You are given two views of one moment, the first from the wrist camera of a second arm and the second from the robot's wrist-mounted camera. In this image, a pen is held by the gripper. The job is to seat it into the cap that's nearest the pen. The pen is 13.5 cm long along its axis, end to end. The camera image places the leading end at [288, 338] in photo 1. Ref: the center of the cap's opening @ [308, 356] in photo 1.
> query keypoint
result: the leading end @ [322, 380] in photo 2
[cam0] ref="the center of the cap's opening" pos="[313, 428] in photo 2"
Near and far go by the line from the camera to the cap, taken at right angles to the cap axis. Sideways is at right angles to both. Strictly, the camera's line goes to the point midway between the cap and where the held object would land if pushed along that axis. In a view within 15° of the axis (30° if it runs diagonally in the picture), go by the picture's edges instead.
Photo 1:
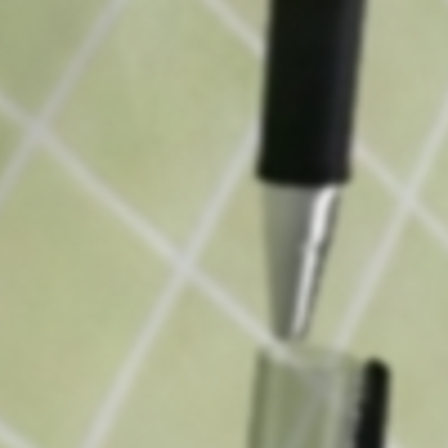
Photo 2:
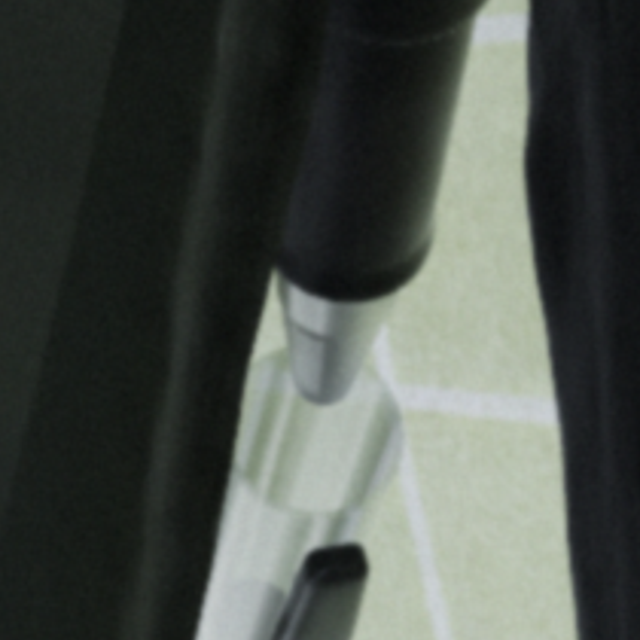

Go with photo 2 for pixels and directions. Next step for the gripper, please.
Tilt the pen's back end 4 deg to the right, pivoting on its leading end. Move the pen 2 mm toward the viewer. Then push it straight in.
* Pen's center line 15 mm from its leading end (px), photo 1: [301, 184]
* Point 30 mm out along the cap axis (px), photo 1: [349, 35]
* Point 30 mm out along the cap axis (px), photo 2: [406, 136]
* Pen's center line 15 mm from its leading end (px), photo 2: [345, 231]
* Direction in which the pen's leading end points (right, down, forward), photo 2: [-0.08, 0.67, 0.73]
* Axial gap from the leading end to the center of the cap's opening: 1 mm
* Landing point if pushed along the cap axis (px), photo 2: [318, 392]
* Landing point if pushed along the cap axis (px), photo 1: [286, 353]
